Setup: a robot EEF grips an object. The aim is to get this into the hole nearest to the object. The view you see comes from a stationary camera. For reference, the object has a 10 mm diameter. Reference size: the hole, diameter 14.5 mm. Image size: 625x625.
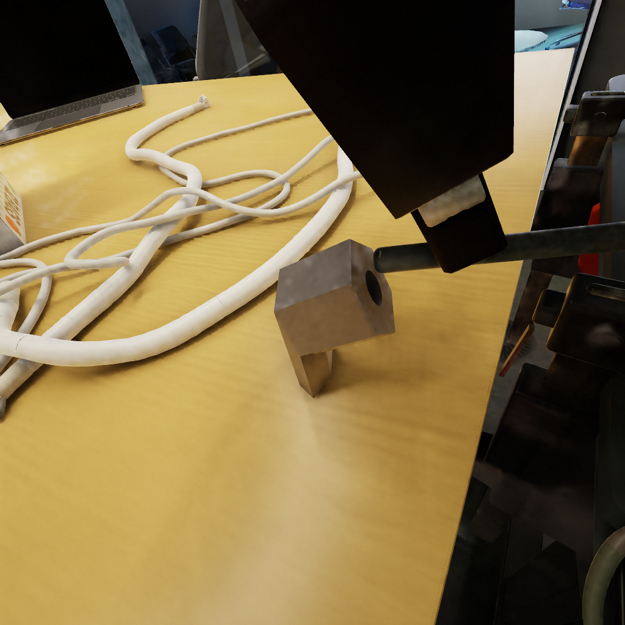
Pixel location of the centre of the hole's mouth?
(374, 287)

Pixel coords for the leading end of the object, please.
(373, 261)

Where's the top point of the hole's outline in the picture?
(367, 270)

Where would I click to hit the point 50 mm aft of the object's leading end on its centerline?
(513, 247)

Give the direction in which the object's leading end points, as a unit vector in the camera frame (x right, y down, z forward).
[-0.99, 0.08, 0.13]

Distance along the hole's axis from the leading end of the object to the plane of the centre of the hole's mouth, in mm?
4 mm

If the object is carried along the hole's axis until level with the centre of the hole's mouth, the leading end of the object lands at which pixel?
(365, 264)

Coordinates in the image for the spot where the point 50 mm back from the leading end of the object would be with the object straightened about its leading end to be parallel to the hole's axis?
(520, 204)

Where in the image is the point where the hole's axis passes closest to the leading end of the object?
(382, 285)

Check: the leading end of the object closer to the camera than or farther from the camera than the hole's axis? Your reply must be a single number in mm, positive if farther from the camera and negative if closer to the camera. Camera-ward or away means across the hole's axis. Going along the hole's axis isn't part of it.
0

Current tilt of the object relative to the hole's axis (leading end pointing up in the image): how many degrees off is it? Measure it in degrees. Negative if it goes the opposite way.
15

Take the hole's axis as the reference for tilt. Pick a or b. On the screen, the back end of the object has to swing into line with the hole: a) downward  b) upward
b

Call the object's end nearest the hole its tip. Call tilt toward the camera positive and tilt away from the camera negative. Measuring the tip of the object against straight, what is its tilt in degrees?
+21°

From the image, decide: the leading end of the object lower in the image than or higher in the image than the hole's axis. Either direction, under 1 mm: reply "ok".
higher

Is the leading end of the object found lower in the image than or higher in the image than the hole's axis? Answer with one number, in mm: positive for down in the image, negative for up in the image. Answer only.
-10
